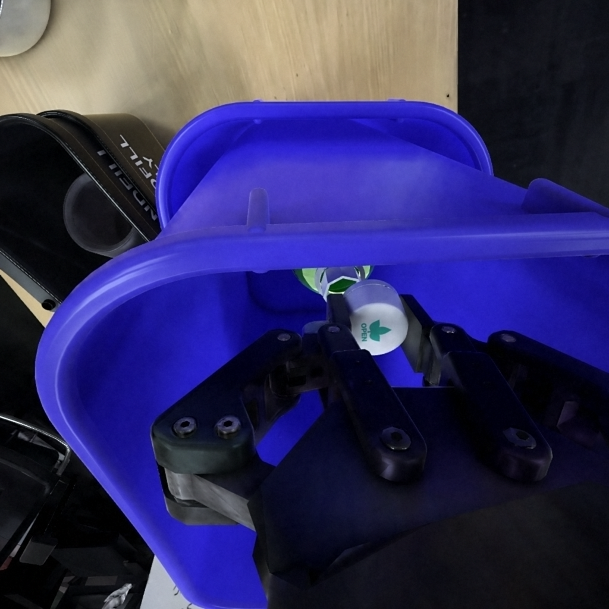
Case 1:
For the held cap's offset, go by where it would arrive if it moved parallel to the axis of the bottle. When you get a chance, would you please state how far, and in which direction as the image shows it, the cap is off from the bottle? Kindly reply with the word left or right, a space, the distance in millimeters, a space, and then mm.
right 11 mm
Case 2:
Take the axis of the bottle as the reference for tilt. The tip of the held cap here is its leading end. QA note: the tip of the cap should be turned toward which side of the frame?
Left
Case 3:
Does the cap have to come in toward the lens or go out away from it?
out
